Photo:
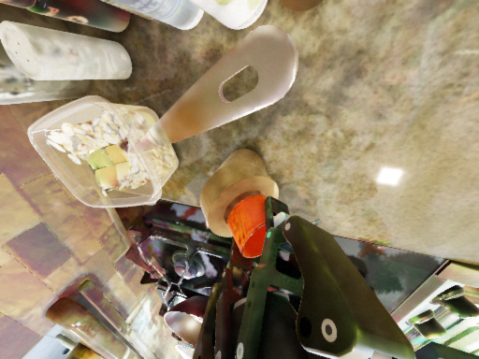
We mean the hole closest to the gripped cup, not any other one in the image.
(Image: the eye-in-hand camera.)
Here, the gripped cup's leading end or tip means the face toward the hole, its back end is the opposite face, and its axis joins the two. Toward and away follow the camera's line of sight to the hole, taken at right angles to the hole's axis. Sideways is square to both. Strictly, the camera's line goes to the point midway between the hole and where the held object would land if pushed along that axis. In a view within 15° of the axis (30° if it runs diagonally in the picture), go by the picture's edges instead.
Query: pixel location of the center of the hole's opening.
(246, 209)
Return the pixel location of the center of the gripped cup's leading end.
(248, 212)
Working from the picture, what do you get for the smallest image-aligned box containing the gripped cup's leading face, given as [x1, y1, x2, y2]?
[227, 193, 268, 229]
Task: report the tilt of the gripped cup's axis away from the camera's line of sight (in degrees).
56.6
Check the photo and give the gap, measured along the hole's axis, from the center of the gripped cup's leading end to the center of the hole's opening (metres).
0.0067
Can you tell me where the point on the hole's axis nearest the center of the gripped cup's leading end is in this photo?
(249, 213)
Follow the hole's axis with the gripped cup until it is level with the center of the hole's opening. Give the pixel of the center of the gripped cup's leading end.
(245, 208)
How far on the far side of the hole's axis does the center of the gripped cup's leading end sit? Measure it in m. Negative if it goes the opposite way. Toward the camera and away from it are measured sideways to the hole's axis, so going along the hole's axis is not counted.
-0.0023
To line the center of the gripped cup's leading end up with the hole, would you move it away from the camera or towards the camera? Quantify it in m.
0.0023 m away
